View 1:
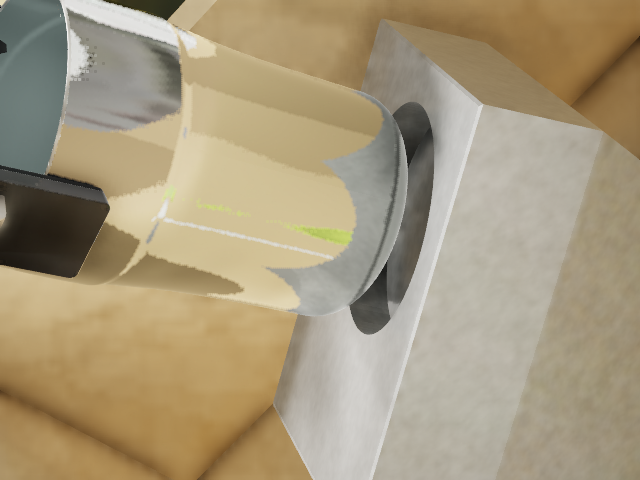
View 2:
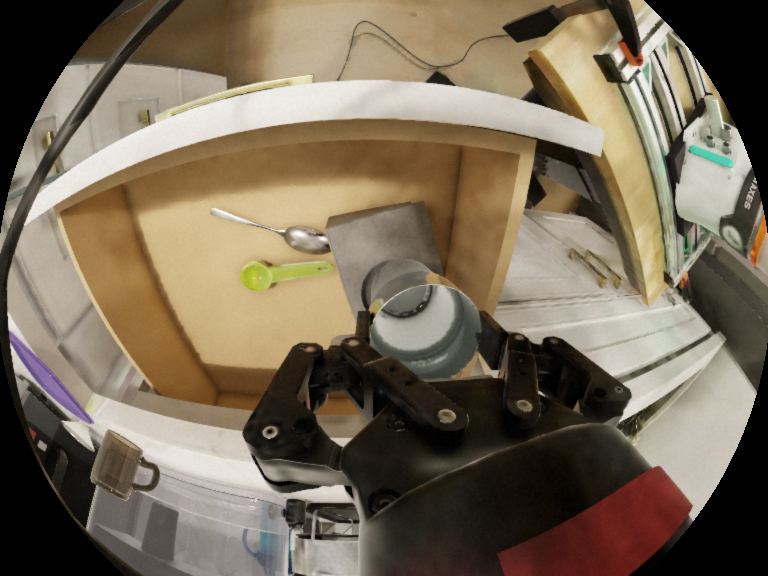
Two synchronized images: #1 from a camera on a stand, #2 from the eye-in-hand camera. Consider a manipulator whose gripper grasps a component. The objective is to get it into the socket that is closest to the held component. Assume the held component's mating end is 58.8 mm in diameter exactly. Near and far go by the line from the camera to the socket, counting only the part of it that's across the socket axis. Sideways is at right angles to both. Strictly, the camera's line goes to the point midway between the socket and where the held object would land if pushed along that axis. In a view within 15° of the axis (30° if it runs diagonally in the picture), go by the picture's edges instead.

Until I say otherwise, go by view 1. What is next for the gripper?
Swing the component's rear end 2° down in the image and 13° farther from the camera, pivoting on its leading end. Shift the component 8.0 mm closer to the camera. Then guide it straight in.
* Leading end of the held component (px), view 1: [355, 209]
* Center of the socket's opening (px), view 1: [388, 217]
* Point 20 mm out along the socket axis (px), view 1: [314, 202]
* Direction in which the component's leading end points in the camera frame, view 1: [0.85, 0.21, 0.49]
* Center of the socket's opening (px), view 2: [393, 292]
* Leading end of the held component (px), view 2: [402, 288]
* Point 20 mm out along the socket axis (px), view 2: [399, 296]
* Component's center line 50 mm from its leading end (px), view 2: [412, 309]
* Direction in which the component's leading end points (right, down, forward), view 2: [-0.08, -0.30, 0.95]
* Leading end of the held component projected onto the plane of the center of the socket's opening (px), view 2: [400, 287]
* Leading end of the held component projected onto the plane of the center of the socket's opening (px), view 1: [379, 214]

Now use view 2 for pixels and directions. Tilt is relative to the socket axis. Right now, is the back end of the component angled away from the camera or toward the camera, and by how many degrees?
Toward the camera, 5 degrees
